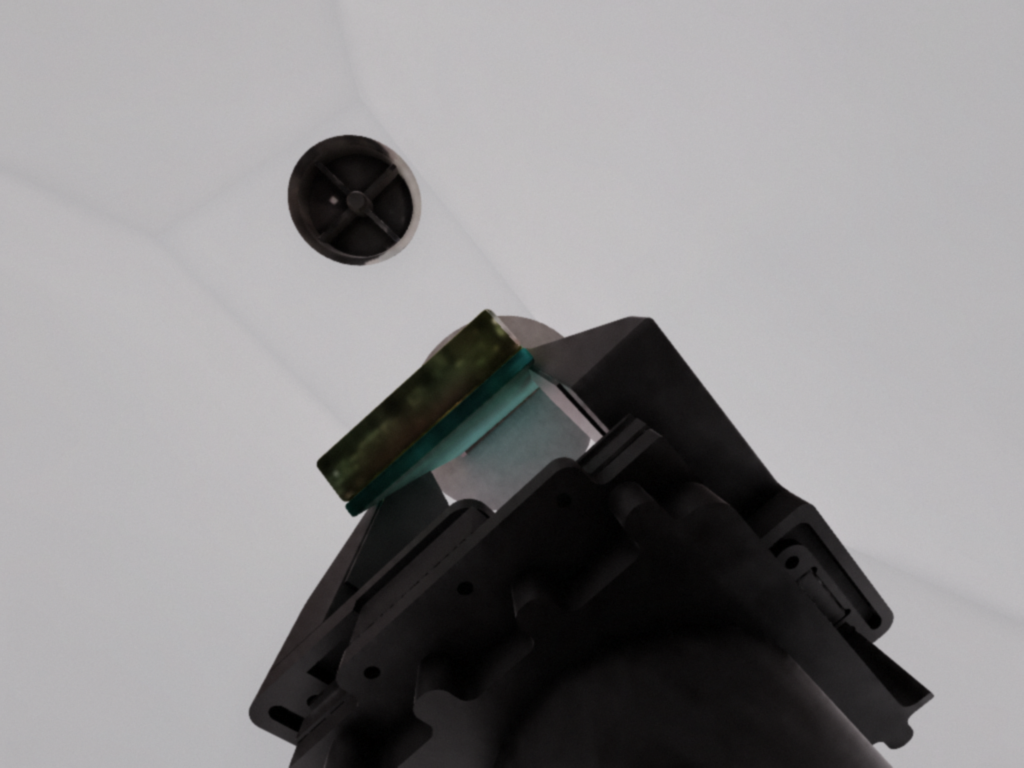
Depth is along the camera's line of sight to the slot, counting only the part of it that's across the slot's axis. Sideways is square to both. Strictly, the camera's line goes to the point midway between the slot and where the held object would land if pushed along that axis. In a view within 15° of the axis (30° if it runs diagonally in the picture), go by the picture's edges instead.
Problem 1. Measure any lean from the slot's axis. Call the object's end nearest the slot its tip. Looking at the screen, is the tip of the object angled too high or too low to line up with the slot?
Too high
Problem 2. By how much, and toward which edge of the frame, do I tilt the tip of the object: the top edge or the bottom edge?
6° toward the bottom edge
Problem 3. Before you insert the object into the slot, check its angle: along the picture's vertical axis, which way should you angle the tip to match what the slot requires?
Down
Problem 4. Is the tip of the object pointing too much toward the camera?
No
